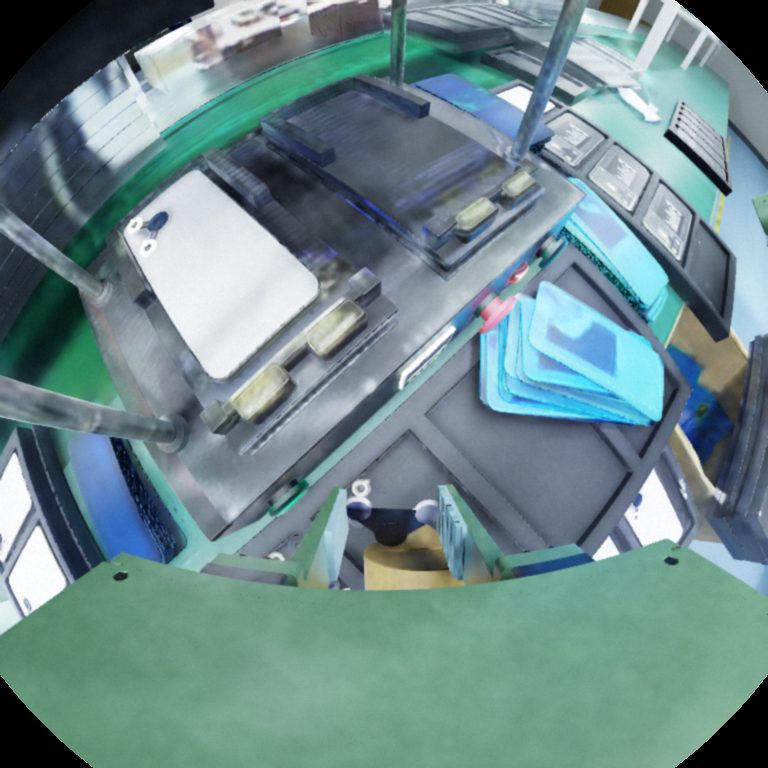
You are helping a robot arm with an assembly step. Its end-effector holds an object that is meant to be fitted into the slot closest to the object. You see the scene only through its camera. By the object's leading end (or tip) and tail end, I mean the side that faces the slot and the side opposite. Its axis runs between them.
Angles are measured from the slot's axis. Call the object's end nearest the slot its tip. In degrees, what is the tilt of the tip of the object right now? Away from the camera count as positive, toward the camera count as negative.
+29°
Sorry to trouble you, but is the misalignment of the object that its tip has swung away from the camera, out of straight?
Yes
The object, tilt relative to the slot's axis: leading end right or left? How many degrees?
7° left
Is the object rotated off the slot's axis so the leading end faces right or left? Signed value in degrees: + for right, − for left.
-7
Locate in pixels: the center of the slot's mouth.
(429, 548)
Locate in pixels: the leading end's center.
(389, 545)
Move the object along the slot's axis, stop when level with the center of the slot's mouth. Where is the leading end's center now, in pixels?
(389, 551)
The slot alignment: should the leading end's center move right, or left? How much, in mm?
21 mm right
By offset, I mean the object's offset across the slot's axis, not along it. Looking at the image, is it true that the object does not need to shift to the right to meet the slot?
No
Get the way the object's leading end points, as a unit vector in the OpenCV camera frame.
[-0.07, 0.96, 0.29]
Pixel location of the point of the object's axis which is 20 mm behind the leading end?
(392, 517)
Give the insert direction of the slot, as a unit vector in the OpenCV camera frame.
[0.03, 0.98, -0.22]
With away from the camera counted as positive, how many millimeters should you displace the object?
4 mm
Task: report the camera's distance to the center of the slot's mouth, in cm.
18.5 cm
